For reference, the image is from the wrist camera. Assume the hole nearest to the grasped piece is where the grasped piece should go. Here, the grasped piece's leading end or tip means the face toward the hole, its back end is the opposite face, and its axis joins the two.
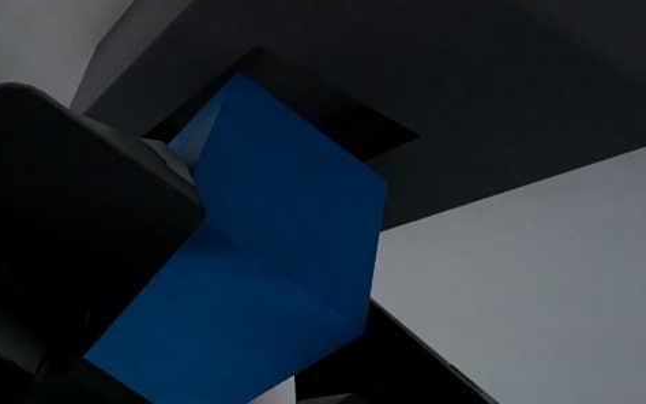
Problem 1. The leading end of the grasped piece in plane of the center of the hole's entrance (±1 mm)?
no
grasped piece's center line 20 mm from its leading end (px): [185, 282]
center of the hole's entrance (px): [246, 148]
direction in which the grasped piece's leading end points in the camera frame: [0.29, -0.56, 0.78]
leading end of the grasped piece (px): [210, 218]
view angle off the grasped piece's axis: 47 deg
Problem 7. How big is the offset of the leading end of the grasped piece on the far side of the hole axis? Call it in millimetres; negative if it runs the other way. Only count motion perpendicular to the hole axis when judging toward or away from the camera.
+2.0
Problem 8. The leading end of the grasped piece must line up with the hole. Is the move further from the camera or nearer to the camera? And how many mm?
2.0 mm nearer
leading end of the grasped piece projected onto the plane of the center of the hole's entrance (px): [232, 147]
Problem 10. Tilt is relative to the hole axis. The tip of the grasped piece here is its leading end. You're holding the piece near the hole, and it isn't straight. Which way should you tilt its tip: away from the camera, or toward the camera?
toward
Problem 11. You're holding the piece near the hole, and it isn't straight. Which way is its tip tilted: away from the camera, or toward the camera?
away
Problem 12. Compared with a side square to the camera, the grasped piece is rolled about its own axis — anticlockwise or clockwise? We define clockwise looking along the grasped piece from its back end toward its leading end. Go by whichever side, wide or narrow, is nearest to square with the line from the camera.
clockwise
